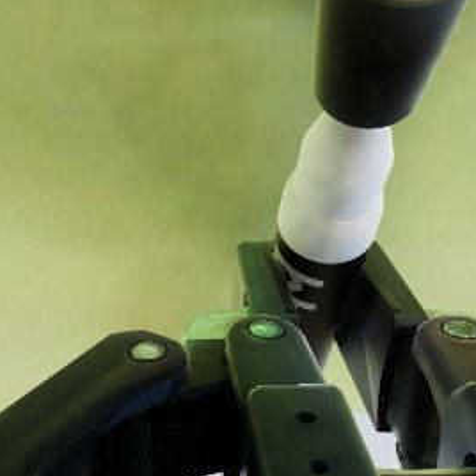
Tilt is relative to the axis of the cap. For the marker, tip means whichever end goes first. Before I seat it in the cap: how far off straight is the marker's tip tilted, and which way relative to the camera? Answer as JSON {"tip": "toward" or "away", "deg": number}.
{"tip": "away", "deg": 3.8}
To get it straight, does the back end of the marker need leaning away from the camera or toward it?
Away from the camera
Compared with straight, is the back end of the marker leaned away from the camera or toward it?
Toward the camera
